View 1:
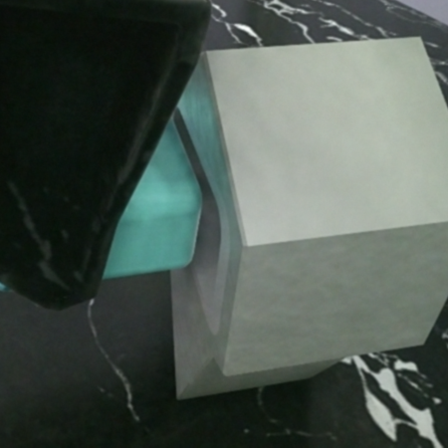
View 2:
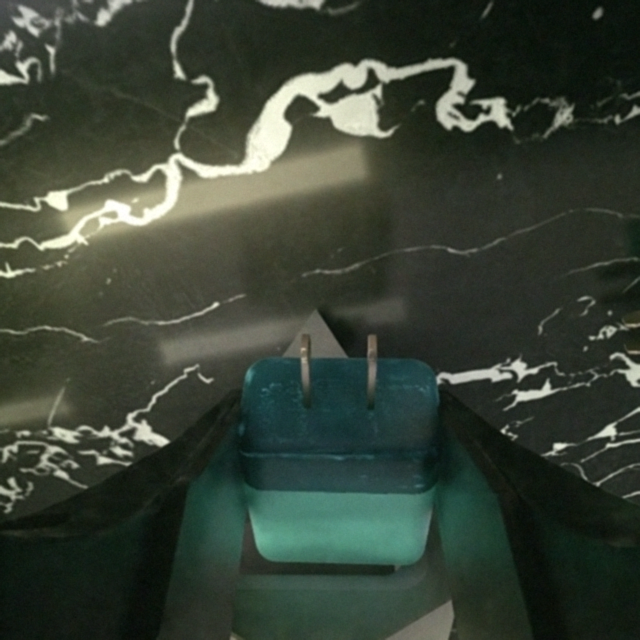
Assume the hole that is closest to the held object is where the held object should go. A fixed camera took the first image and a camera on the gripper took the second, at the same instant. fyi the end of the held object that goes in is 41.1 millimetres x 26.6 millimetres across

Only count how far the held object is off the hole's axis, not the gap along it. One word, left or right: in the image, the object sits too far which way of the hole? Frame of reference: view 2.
right
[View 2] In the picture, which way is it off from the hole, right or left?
right
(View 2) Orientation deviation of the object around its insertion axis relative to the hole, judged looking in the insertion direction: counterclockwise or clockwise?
clockwise
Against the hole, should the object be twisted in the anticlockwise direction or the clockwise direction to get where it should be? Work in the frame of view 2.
anticlockwise
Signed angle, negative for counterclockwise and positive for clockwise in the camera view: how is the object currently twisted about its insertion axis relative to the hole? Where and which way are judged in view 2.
2°
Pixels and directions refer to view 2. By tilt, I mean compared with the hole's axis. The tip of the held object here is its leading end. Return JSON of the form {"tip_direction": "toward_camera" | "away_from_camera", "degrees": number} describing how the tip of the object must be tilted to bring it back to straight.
{"tip_direction": "toward_camera", "degrees": 3}
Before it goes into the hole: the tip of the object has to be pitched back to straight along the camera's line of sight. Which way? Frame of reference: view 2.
Toward the lens
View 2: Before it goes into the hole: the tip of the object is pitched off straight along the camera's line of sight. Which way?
Away from the lens
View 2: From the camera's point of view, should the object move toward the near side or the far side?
Toward the far side.
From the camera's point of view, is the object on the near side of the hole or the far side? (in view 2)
The near side.
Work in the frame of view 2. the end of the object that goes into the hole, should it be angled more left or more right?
left
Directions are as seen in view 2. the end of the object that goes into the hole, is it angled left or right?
right
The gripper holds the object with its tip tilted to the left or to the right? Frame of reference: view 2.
The tip is tilted to the right.
